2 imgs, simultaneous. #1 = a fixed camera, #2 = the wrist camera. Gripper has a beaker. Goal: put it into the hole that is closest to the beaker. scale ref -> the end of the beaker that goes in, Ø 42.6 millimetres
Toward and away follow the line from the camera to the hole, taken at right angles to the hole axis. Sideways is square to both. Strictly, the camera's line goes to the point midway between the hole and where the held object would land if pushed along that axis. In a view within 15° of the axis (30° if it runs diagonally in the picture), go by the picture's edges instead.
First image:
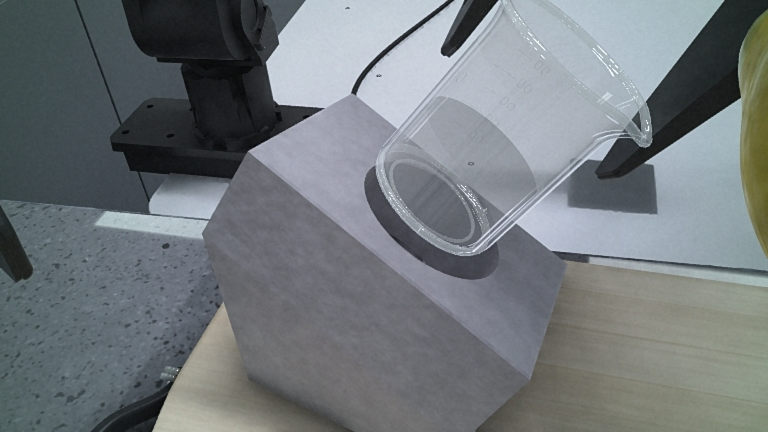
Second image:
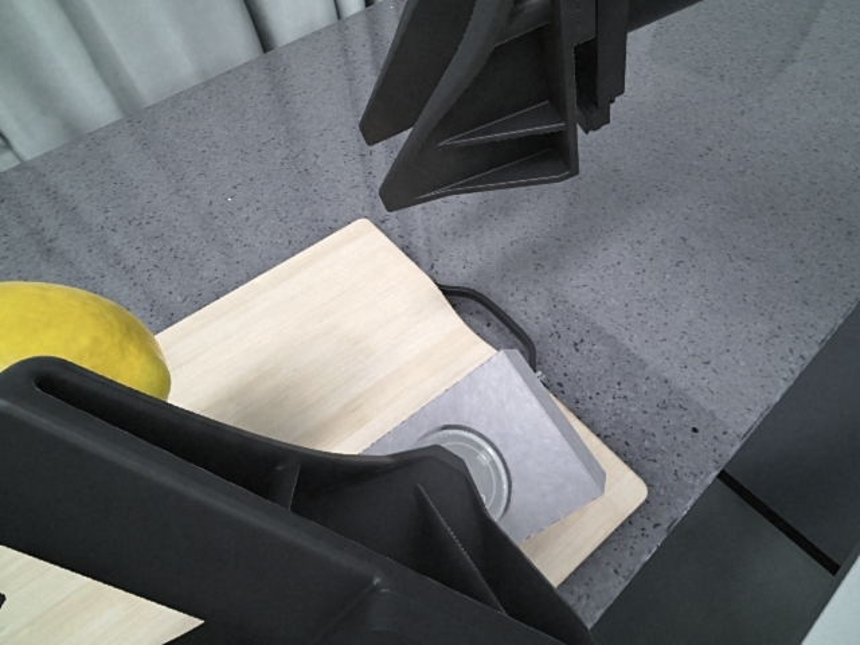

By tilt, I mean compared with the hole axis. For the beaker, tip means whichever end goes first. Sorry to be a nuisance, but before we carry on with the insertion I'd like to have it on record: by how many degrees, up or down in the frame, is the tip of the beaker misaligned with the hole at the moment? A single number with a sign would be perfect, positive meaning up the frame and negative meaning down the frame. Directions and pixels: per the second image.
+3.4°

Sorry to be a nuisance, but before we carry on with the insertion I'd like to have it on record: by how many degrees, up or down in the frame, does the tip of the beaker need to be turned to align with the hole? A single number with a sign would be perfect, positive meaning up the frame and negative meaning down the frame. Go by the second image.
-3.4°

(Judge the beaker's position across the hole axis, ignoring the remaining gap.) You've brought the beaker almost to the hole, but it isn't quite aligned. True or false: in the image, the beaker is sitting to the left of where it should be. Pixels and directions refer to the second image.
False

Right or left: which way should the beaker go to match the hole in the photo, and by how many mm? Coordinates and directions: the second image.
Left, 3 mm

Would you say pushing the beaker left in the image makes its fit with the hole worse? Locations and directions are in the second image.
No

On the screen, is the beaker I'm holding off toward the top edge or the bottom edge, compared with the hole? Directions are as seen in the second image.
top

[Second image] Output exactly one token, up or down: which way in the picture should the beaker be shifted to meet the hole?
down

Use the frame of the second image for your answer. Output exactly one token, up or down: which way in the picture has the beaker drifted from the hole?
up

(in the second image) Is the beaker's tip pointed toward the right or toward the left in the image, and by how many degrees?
Toward the right, 4.3°

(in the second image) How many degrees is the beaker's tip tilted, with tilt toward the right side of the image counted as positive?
4.3°
